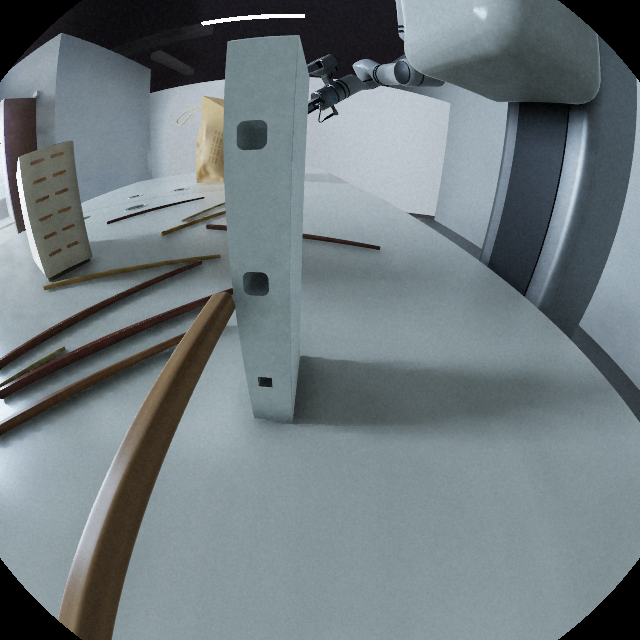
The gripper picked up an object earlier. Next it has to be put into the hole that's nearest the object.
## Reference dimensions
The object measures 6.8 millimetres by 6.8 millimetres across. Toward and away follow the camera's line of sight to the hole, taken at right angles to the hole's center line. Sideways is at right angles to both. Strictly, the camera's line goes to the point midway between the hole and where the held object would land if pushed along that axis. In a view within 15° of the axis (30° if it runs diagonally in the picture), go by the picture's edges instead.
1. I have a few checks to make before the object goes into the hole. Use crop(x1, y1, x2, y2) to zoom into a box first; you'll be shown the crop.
crop(170, 250, 300, 380)
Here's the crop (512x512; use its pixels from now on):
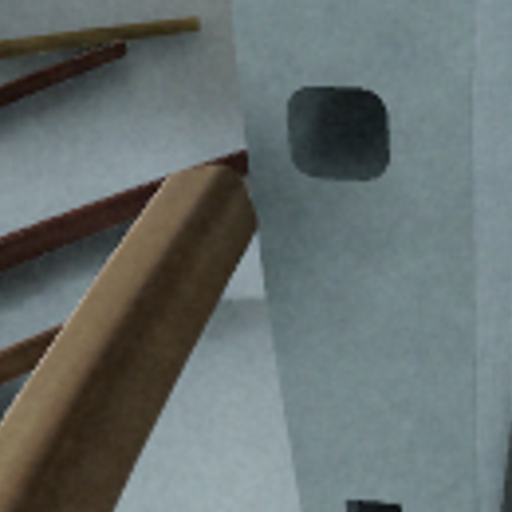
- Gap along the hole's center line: 0.39 cm
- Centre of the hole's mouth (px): (337, 134)
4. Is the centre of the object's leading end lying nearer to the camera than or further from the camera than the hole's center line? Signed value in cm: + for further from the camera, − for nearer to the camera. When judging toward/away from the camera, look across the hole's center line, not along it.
0.82
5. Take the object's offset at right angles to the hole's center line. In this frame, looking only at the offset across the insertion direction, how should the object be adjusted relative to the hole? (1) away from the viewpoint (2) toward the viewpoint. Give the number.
2
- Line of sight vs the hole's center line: 30.5°
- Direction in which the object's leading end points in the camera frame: [0.03, -0.55, 0.83]
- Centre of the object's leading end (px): (214, 201)
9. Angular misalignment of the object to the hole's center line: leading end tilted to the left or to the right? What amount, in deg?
Right, 1.0°
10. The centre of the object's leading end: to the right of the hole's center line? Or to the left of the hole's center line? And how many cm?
Left, 0.59 cm
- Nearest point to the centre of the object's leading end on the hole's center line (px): (326, 159)
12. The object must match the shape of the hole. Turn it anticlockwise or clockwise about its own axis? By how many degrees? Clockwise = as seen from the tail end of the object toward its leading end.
Clockwise, 12.9°
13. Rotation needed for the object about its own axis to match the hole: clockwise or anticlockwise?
Clockwise
